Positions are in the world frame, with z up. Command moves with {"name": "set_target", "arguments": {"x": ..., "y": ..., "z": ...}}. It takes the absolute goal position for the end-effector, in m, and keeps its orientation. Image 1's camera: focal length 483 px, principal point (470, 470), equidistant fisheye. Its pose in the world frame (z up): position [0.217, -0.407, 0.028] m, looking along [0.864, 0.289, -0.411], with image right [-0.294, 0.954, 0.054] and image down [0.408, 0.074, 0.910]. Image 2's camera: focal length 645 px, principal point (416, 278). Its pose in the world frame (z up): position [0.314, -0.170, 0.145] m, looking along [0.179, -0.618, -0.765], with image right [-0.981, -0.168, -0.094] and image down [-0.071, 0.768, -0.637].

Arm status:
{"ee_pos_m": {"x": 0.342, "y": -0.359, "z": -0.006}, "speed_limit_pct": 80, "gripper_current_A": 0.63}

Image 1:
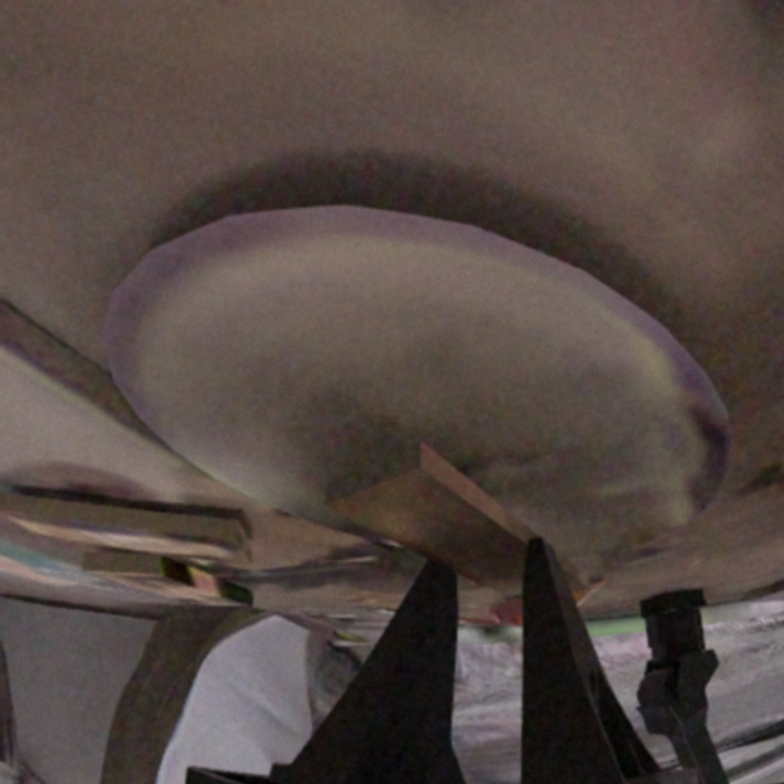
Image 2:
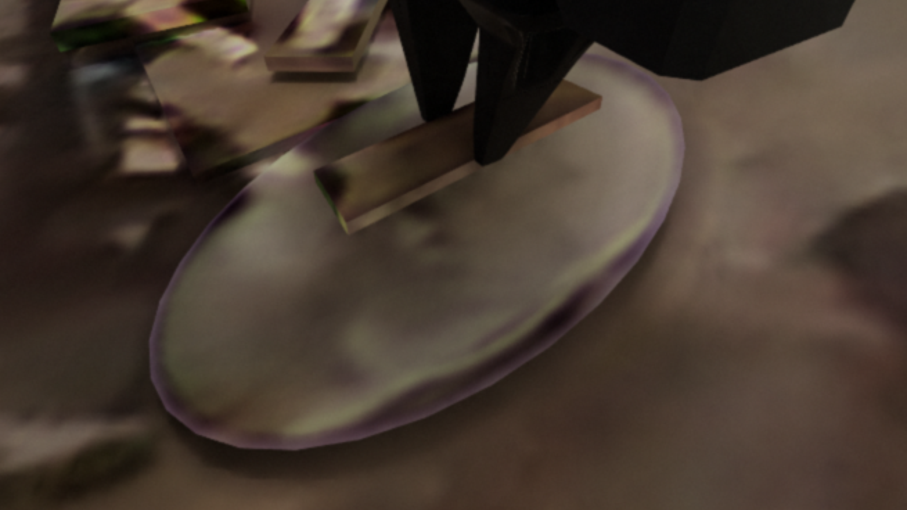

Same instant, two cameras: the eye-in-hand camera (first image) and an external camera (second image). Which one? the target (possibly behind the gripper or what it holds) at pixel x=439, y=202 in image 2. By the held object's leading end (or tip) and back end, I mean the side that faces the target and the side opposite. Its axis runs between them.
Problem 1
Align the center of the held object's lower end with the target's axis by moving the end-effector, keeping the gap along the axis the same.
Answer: {"name": "set_target", "arguments": {"x": 0.350, "y": -0.350, "z": -0.006}}

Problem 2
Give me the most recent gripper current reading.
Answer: 0.63 A
